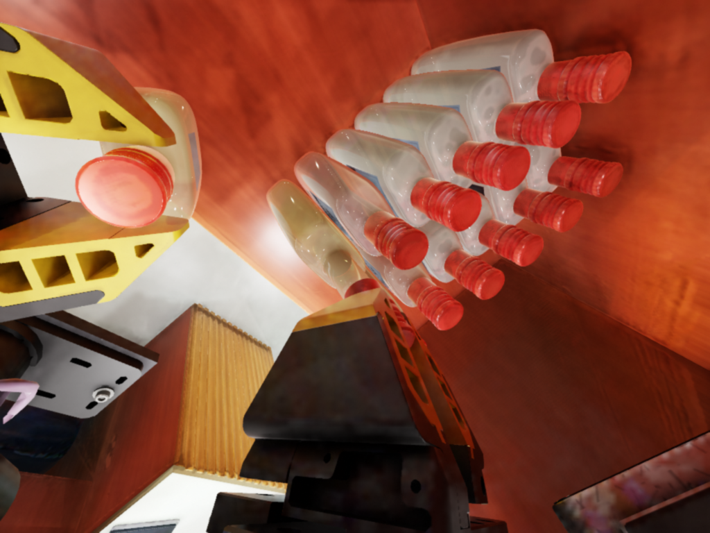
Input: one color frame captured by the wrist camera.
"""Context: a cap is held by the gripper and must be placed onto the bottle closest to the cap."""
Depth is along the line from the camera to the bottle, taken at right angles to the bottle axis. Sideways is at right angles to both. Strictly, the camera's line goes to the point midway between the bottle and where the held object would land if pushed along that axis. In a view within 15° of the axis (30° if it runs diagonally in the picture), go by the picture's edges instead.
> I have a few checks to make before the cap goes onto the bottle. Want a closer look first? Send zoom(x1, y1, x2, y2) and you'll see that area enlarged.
zoom(310, 230, 410, 330)
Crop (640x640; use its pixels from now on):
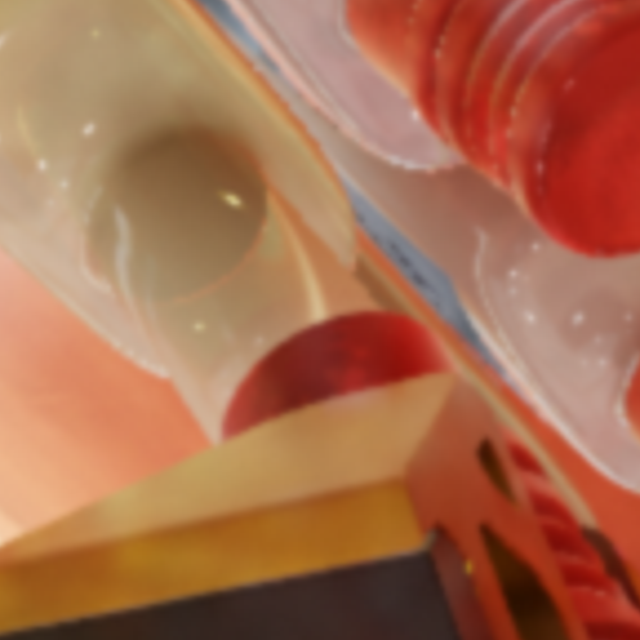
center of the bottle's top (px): (303, 384)
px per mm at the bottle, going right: 11.9
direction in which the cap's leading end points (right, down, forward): [-0.35, -0.56, 0.75]
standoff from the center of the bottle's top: 4.0 mm
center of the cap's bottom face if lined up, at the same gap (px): (323, 409)
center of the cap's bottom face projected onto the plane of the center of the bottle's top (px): (316, 382)

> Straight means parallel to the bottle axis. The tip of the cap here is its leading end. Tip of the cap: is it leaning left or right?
Right.

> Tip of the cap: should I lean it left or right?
Left.

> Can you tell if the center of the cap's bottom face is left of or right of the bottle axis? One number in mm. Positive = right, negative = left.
0.9

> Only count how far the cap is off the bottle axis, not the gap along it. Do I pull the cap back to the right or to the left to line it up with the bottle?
left

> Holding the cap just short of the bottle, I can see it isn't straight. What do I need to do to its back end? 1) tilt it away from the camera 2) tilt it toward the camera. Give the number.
2

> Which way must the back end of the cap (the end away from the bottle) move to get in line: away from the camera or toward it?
Toward it
